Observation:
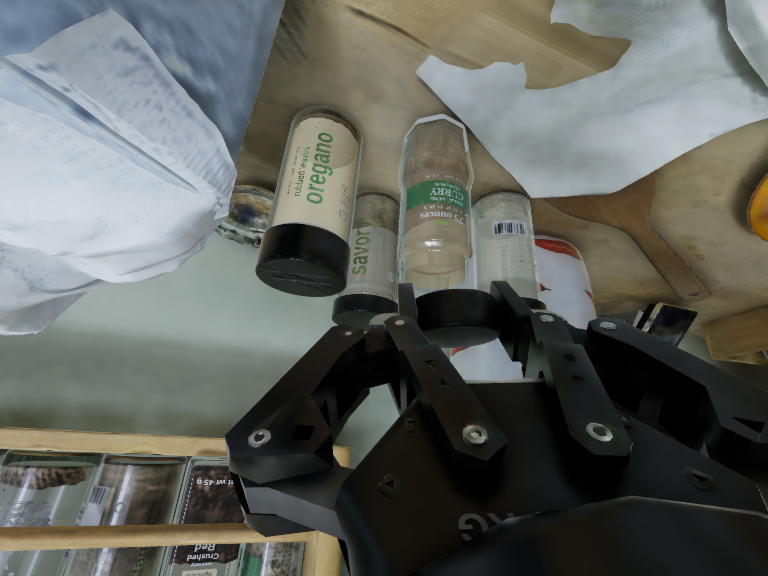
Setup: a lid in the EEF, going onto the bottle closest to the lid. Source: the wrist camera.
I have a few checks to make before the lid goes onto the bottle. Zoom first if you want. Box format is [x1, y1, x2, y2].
[370, 180, 550, 360]
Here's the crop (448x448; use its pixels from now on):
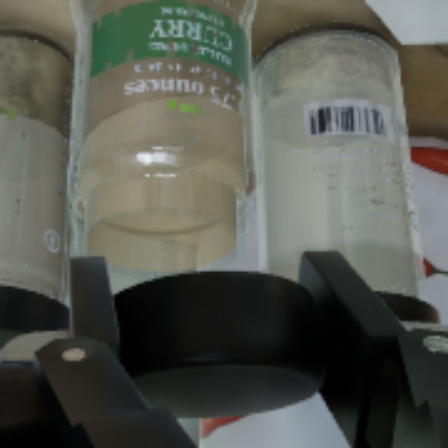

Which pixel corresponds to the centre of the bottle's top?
(160, 250)

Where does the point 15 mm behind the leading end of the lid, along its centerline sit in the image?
(210, 385)

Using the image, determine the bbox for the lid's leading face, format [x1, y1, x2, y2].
[98, 269, 312, 343]

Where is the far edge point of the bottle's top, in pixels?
(162, 283)

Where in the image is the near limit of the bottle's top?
(158, 209)

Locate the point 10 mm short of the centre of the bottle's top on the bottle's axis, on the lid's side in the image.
(159, 292)

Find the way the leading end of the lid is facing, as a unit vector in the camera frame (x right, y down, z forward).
[0.00, -0.92, 0.40]

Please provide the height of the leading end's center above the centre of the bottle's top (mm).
18 mm

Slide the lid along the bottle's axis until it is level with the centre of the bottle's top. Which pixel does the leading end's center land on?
(202, 225)

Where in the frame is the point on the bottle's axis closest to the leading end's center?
(159, 330)

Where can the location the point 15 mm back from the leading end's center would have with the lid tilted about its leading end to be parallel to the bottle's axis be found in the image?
(204, 385)

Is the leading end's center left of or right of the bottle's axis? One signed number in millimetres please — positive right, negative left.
9

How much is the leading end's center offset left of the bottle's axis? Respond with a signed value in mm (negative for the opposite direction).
-9

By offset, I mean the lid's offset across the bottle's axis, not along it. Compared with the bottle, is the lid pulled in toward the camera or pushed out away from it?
Pulled in

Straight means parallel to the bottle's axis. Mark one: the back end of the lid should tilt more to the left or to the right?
left

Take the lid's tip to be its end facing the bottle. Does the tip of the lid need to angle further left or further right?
Further right

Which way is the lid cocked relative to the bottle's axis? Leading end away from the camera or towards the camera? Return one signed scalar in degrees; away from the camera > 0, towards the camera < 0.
-1

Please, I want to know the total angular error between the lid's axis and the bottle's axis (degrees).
4°
